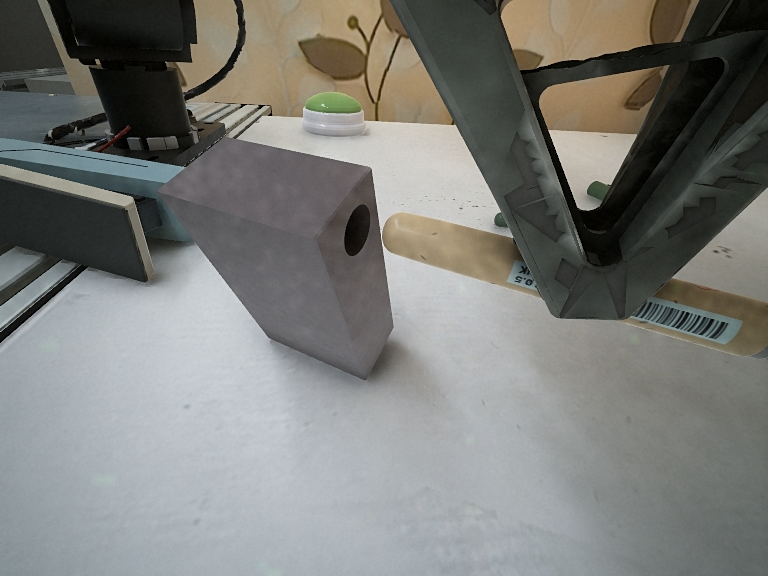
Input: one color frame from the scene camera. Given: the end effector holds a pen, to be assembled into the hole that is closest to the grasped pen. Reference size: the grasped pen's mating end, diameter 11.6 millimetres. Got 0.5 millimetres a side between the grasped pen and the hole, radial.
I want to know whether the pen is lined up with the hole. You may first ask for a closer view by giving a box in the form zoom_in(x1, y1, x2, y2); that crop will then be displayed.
zoom_in(290, 120, 570, 400)
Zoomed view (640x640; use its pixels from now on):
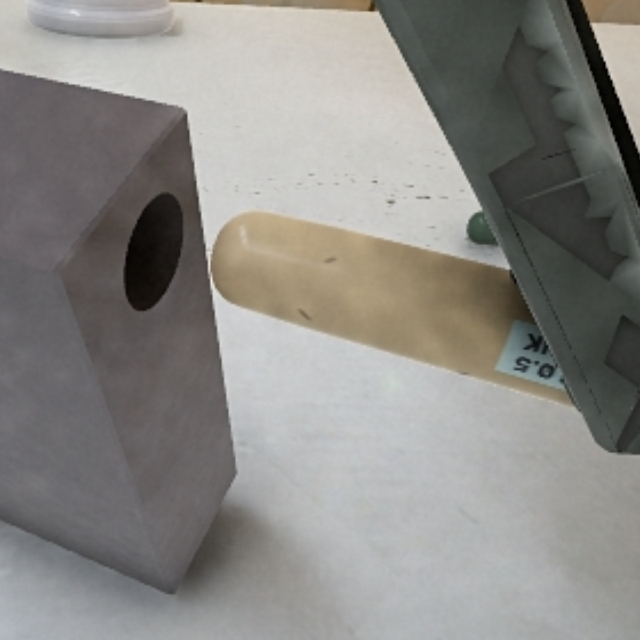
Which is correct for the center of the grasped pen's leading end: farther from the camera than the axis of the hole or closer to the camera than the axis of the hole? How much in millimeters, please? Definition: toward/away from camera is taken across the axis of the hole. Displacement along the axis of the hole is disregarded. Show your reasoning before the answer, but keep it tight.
Leading end at (214, 249), hole at (155, 253)
Gap along the axis ≈ 4.3 mm
Pushed straight in, it lands at (179, 240)
Its miss has a component of 19.9 px farther from the camera
Scale that way ≈ 4.02 px/mm
Offset = 19.9 / 4.02 = 5.0 mm
Answer: 5.0 mm farther
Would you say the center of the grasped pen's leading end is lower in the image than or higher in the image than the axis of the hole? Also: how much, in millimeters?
2.0 mm higher
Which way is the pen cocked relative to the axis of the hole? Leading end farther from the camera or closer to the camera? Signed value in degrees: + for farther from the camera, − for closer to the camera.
-10
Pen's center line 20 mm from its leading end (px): (398, 299)
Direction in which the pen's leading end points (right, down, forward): [-0.95, -0.28, 0.15]
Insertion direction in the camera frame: [-0.90, -0.30, 0.32]
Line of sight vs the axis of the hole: 64 deg
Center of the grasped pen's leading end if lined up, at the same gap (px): (192, 263)
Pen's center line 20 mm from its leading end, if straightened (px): (396, 299)
